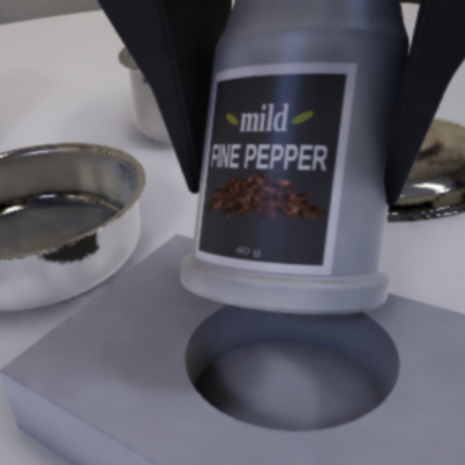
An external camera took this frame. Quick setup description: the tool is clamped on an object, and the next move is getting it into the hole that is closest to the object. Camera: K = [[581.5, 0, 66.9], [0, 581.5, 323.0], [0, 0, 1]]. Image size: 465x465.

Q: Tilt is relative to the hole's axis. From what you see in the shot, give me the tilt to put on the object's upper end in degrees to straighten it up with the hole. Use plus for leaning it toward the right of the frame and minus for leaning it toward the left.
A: -4.5°
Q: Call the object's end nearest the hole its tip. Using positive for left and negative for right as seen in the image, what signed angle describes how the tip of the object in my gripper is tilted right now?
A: 4.5°
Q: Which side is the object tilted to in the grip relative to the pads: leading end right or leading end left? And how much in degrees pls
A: 0.0°
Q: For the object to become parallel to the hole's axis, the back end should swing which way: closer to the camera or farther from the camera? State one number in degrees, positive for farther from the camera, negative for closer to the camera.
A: -24.1
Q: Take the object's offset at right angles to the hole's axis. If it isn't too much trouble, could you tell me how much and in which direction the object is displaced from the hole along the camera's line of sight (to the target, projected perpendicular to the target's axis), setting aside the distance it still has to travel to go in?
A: 8.3 mm away from the camera
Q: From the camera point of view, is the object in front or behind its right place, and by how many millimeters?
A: Behind, 8.3 mm
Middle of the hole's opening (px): (286, 353)
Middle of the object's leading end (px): (278, 289)
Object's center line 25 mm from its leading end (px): (293, 180)
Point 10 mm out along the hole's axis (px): (288, 320)
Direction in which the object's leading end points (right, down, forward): [-0.03, 0.96, 0.28]
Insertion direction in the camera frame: [0.18, 0.78, 0.60]
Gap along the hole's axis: 12.4 mm
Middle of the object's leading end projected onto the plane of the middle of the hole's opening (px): (276, 330)
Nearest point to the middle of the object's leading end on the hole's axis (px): (289, 311)
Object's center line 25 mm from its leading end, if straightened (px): (282, 193)
